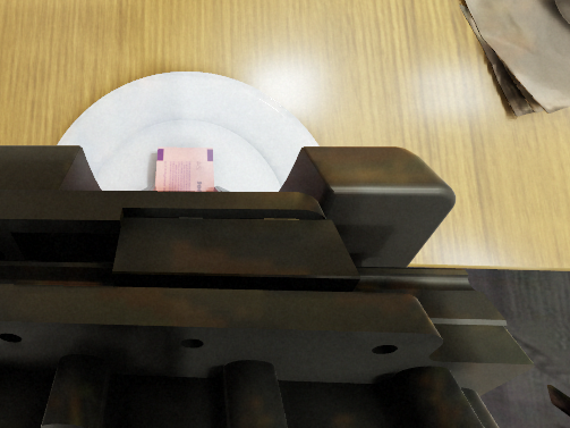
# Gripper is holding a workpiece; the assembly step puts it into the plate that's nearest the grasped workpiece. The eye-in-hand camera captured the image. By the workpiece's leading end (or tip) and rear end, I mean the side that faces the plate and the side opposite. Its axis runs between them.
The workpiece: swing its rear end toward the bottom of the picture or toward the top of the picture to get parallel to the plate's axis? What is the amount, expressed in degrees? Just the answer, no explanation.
down, 8 deg
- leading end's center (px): (185, 201)
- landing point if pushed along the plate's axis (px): (184, 198)
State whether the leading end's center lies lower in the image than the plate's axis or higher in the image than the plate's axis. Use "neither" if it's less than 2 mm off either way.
higher
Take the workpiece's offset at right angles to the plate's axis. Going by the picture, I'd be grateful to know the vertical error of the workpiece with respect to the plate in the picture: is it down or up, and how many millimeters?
Up, 15.4 mm
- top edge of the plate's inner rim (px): (185, 85)
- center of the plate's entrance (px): (186, 224)
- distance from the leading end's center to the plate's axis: 15.4 mm
